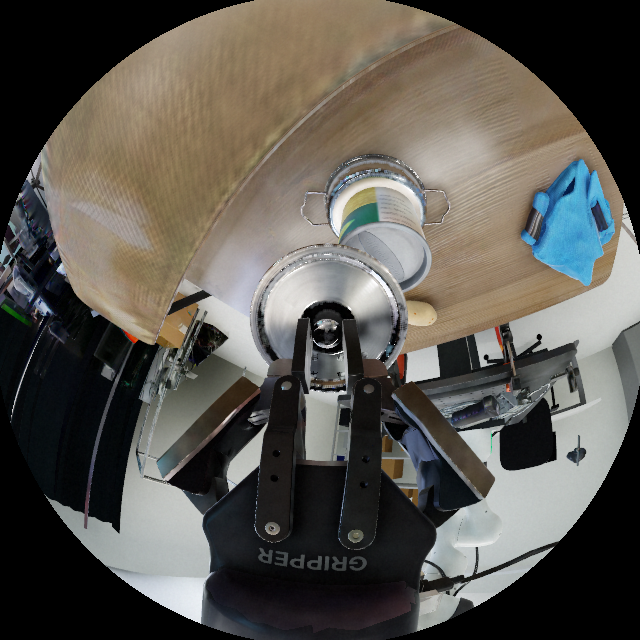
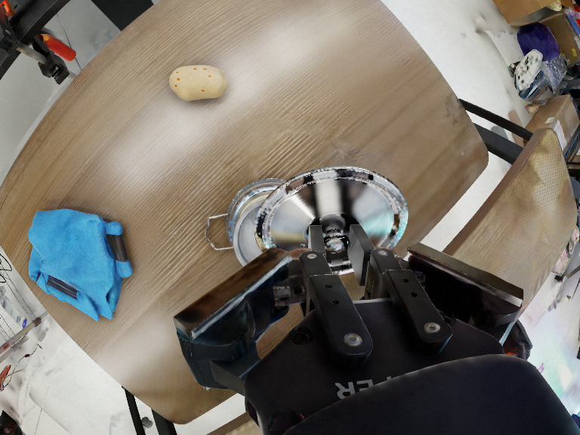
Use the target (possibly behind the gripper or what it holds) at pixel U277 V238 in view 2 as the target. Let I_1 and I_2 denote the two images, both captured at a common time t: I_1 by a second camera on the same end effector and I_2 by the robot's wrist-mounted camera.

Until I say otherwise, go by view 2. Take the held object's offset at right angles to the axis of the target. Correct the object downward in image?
Yes
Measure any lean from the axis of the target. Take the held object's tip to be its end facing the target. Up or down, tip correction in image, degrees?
Down 36.2°
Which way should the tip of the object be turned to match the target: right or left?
Left
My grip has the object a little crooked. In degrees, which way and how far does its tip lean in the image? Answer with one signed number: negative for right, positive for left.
-4.0°
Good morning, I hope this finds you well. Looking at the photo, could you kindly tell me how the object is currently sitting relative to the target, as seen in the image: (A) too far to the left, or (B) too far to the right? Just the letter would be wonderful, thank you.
B
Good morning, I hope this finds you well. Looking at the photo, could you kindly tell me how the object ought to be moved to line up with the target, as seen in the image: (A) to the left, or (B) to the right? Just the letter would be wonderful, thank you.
A
